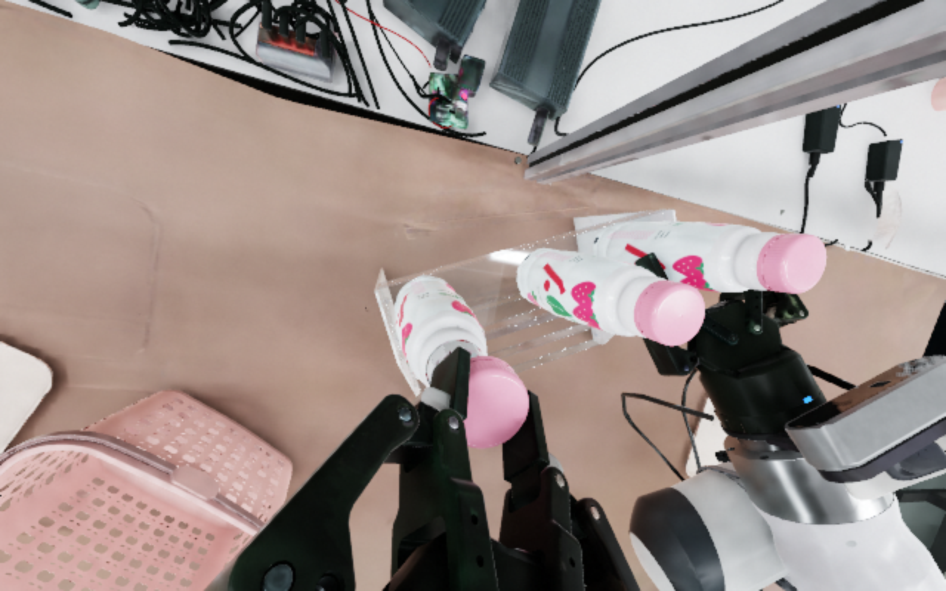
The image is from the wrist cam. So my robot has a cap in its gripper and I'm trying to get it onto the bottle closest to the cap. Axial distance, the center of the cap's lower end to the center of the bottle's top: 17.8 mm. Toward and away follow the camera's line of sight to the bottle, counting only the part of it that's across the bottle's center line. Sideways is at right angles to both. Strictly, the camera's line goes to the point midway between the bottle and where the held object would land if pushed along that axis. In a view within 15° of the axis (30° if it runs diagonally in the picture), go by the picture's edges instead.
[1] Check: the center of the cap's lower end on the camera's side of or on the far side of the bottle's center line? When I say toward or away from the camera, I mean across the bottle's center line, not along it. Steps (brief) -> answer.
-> Leading end at (480, 393), bottle at (460, 378)
Gap along the axis ≈ 17.8 mm
Pushed straight on, it lands at (471, 378)
Its miss has a component of 5.7 px away from the camera
Scale that way ≈ 1.67 px/mm
Offset = 5.7 / 1.67 = 3.4 mm
Answer: far side
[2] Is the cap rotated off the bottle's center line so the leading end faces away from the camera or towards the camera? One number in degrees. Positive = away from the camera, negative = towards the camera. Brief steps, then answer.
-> Leading end at (480, 393)
10 mm back along its center line: (485, 404)
If it were straight, that would be at (485, 403)
The difference has a component of 0.6 px away from the camera
At about 1.9 px/mm, that's 0.6 / 1.9 = 0.3 mm
Its back end leans asin(0.3 / 10) = 2° that way, so its leading end points towards the camera
Answer: -2
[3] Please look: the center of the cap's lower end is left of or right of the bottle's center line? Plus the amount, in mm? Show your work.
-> Leading end at (480, 393), bottle at (460, 378)
Gap along the axis ≈ 17.8 mm
Pushed straight on, it lands at (471, 378)
Its miss has a component of 9.6 px right
Scale that way ≈ 1.86 px/mm
Offset = 9.6 / 1.86 = 5.2 mm
Answer: right, 5.2 mm
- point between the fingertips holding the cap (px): (486, 380)
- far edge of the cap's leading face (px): (495, 424)
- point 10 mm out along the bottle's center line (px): (464, 386)
